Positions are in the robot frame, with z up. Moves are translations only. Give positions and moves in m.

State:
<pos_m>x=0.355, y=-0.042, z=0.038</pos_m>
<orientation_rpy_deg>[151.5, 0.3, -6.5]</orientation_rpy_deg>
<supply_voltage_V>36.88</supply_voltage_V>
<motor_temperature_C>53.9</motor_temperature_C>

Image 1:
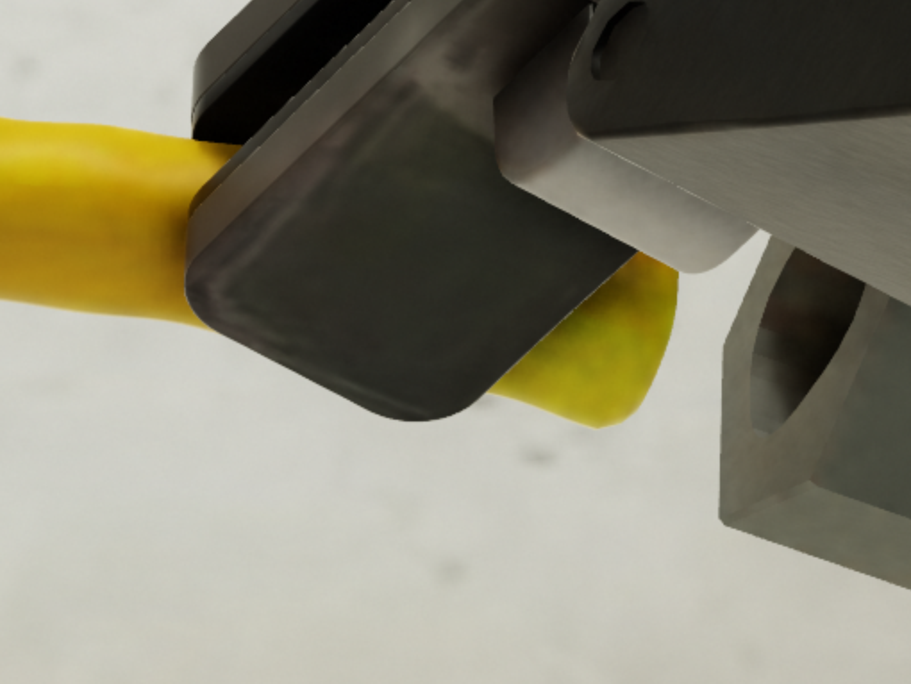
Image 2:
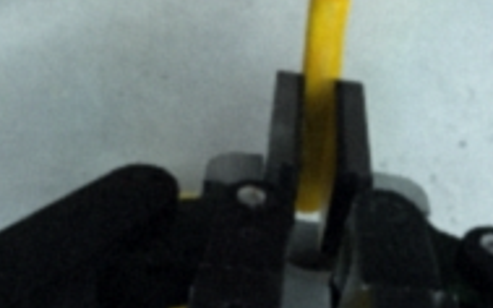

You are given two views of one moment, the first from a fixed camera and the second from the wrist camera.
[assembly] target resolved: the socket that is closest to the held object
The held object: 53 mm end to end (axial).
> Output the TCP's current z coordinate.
0.038
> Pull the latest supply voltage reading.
36.88 V
